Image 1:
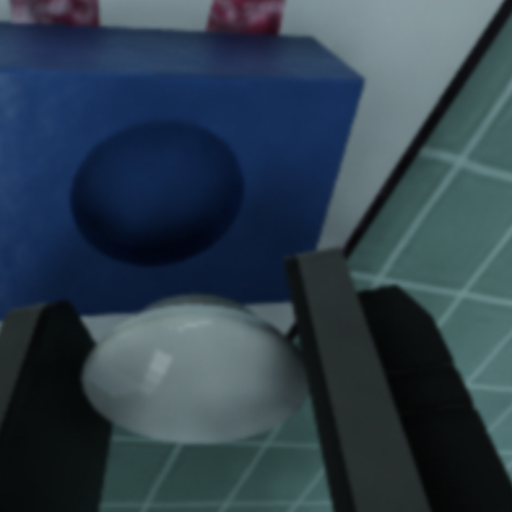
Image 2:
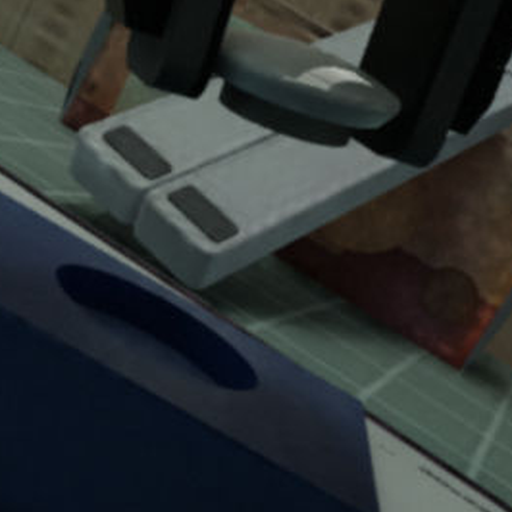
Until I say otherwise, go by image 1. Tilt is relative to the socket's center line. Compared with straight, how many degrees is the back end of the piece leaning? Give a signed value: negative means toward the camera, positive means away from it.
+4°
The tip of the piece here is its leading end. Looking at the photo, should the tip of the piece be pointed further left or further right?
It should be pointed further left.
